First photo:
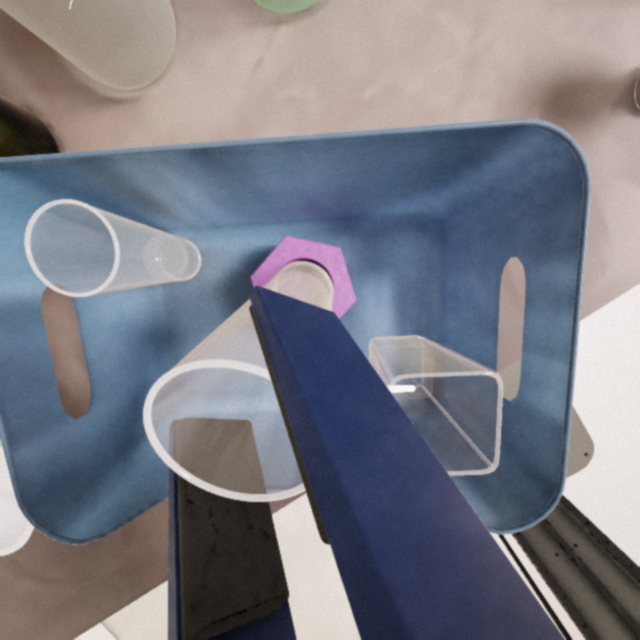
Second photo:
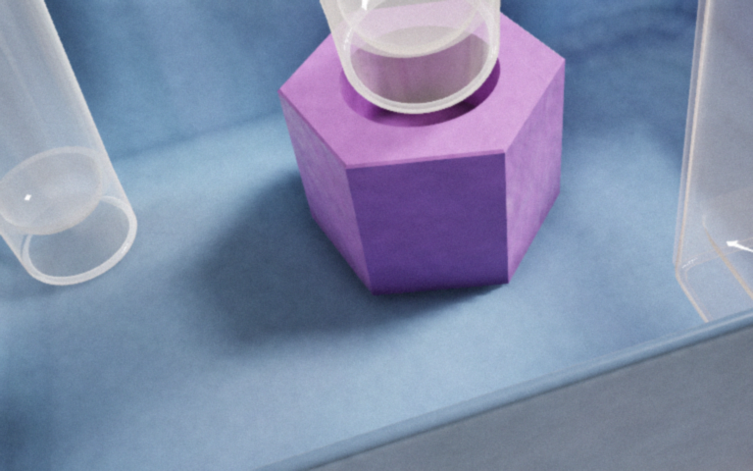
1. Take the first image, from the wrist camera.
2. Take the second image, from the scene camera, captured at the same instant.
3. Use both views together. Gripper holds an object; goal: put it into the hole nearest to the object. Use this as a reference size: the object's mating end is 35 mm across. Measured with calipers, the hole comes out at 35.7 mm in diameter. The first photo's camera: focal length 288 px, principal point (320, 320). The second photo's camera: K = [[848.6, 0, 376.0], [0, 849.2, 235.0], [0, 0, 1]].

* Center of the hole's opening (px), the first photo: (303, 288)
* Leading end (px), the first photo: (303, 290)
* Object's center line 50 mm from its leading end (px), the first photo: (284, 332)
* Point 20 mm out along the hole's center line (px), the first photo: (299, 291)
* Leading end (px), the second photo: (419, 48)
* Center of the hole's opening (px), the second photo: (418, 73)
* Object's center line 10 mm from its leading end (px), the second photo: (415, 18)
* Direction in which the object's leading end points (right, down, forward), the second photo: [0.14, 0.41, 0.90]
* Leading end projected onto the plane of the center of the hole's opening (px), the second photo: (422, 73)
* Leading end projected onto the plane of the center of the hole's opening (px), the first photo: (304, 289)
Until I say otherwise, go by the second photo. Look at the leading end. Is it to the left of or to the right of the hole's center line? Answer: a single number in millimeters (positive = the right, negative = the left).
0.8
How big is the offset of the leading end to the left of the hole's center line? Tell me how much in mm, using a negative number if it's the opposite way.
-0.8
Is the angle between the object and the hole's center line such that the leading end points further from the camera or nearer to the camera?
Further
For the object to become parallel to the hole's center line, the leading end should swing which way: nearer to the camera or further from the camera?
Nearer
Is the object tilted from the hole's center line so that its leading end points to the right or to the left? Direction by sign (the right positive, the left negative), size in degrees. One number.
1
